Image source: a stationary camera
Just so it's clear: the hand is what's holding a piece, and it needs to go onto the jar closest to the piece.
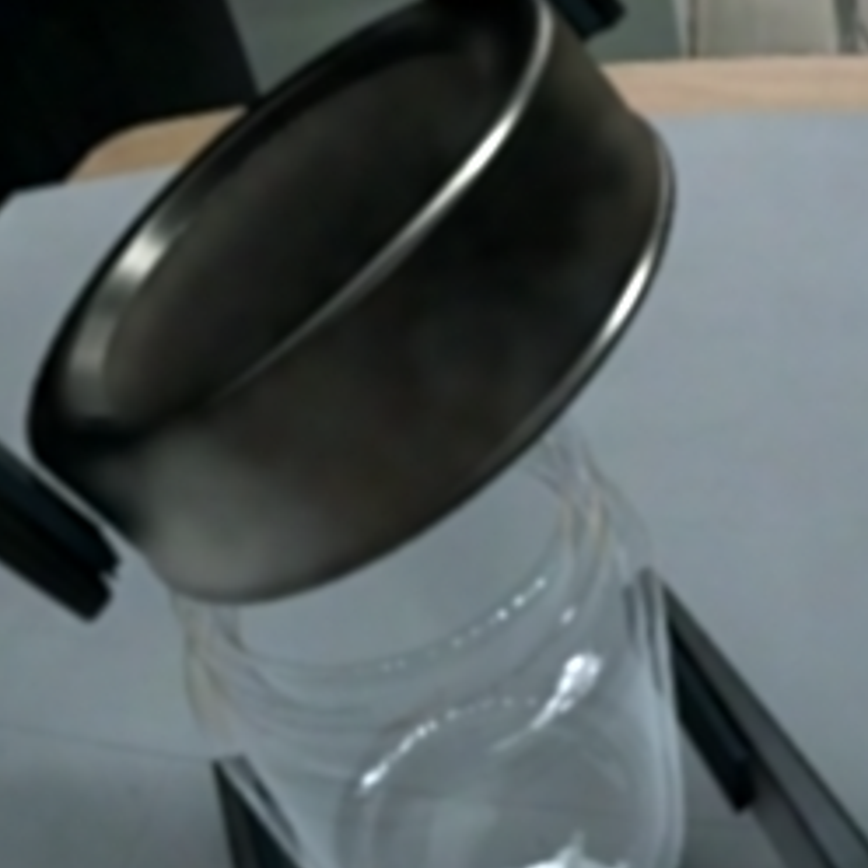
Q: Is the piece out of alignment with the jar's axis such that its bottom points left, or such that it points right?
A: Right
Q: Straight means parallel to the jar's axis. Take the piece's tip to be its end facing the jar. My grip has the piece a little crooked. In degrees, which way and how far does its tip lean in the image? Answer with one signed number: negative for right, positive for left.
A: -21.0°
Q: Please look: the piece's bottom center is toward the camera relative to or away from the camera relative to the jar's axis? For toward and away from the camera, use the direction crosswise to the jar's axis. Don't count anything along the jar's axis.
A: Toward
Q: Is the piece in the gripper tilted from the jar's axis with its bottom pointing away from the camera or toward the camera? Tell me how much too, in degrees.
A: 7.0 deg toward
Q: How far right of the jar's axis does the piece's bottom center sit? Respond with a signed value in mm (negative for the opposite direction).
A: 8.7
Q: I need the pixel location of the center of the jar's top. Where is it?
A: (368, 497)
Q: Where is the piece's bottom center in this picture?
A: (379, 324)
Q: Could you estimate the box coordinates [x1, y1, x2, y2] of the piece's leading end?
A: [144, 104, 676, 608]
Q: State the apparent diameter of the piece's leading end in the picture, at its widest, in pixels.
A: 667
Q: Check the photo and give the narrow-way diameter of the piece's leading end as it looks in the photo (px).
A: 311
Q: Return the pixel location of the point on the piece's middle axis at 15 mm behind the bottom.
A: (291, 231)
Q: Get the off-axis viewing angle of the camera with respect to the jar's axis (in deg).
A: 47.5
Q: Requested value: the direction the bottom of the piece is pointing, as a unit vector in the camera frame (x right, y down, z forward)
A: [0.61, 0.56, 0.56]
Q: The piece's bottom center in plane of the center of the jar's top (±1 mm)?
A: No
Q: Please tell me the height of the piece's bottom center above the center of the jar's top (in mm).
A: 31.8
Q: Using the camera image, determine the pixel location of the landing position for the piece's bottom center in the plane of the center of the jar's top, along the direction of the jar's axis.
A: (445, 517)
